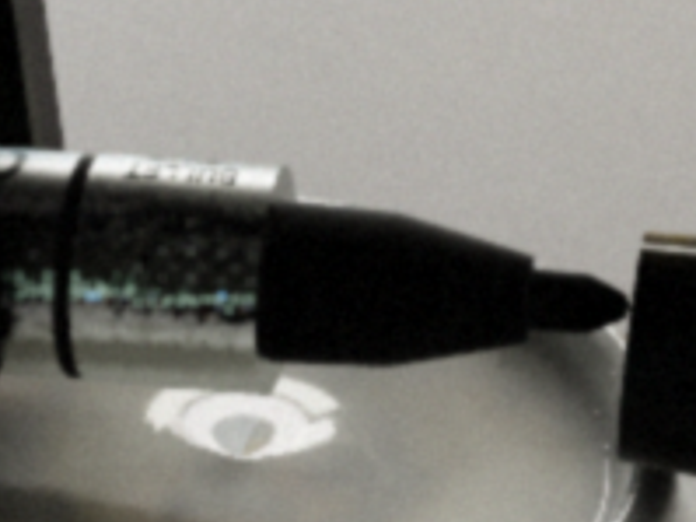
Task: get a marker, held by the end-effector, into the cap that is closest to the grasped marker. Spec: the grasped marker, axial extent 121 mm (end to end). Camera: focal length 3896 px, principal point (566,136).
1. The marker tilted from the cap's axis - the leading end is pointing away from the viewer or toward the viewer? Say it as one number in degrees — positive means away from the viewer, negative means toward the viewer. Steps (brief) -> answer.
Leading end at (630,306)
30 mm back along its center line: (185,273)
If it were straight, that would be at (185,254)
The difference has a component of 2.0 px away from the viewer
At about 2.45 px/mm, that's 2.0 / 2.45 = 0.8 mm
Its back end leans asin(0.8 / 30) = 2° that way, so its leading end points toward the viewer
Answer: -2
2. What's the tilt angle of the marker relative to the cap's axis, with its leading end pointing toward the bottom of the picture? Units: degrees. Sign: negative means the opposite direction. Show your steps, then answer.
Leading end at (630,306)
30 mm back along its center line: (185,273)
If it were straight, that would be at (185,254)
The difference has a component of 19.2 px toward the bottom of the picture
At about 14.96 px/mm, that's 19.2 / 14.96 = 1.3 mm
Its back end leans asin(1.3 / 30) = 2° that way, so its leading end points toward the top of the picture
Answer: -2
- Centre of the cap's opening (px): (631,346)
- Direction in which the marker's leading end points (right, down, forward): [0.99, 0.07, -0.10]
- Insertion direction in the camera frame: [0.99, 0.11, -0.07]
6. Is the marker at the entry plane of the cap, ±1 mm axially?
Yes
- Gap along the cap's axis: 0.3 mm
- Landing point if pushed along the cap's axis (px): (635,307)
